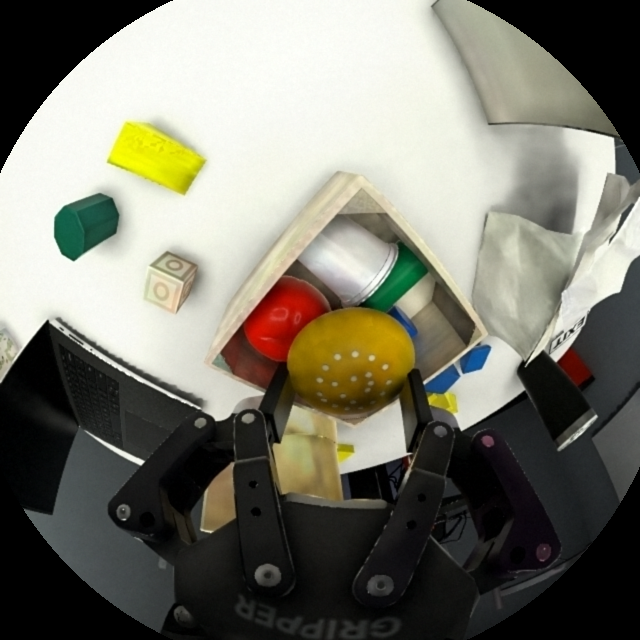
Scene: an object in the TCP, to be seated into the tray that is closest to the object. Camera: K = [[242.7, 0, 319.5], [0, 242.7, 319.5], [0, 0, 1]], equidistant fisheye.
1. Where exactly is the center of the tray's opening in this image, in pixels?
(358, 351)
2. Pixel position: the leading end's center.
(350, 359)
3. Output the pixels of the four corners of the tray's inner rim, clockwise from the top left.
(360, 186), (482, 335), (354, 425), (211, 363)
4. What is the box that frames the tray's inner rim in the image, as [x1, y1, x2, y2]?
[211, 186, 482, 425]
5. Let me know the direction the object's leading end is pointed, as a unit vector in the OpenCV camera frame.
[-0.03, -0.54, 0.84]
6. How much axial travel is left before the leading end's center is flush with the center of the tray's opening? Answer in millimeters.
7.4 mm
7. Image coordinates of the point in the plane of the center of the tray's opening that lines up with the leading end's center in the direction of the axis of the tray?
(348, 349)
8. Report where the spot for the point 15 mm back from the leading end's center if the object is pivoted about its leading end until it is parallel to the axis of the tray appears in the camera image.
(355, 381)
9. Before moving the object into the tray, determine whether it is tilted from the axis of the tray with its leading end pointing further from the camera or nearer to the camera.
further
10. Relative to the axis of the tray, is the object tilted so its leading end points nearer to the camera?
no
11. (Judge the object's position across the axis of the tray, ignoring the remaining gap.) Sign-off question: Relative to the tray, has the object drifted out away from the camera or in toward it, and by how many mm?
In toward the camera, 3.3 mm
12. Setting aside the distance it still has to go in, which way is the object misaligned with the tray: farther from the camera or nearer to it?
Nearer
